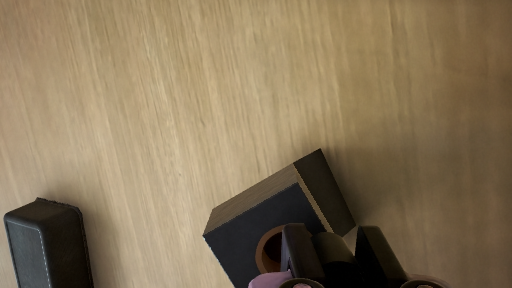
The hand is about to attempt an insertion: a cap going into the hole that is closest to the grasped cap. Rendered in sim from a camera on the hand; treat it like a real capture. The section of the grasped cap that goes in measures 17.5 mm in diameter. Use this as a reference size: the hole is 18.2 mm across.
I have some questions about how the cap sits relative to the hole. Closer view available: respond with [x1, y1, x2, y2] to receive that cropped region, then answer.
[200, 108, 380, 288]
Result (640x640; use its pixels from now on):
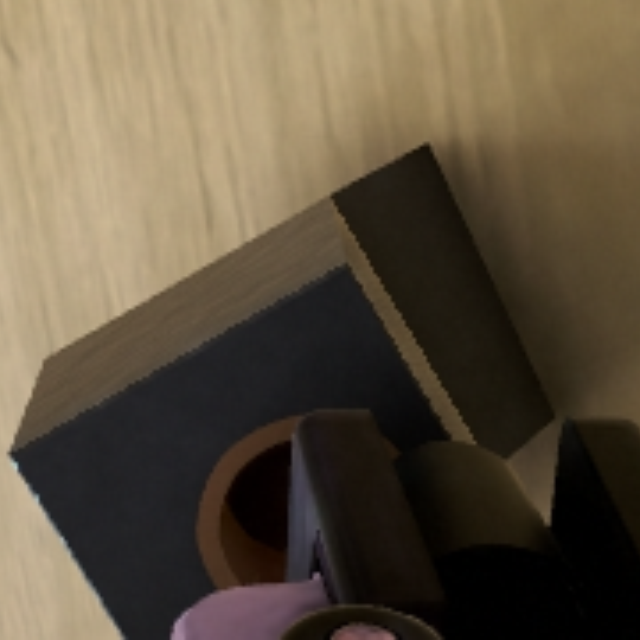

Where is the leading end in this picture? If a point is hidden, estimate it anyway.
[444, 515]

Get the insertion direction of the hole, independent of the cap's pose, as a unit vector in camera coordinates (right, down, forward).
[0.02, -0.14, 0.99]

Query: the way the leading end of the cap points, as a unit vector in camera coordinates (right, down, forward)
[-0.04, -0.28, 0.96]

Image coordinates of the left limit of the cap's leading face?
[361, 532]

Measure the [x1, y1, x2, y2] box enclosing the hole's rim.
[218, 436, 407, 617]

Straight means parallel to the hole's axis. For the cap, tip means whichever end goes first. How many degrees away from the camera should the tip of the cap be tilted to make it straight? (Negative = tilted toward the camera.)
8°

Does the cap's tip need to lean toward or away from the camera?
It needs to lean away from the camera.

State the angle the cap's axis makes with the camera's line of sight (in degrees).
29

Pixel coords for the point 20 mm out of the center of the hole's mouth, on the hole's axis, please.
[321, 608]

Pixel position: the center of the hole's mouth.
[312, 527]

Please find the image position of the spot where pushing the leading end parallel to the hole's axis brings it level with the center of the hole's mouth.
[435, 487]

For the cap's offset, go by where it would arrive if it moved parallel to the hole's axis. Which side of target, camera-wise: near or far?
Near.

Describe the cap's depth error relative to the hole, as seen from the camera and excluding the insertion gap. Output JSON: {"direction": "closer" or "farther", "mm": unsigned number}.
{"direction": "closer", "mm": 1.6}

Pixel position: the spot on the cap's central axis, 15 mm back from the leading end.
[472, 598]
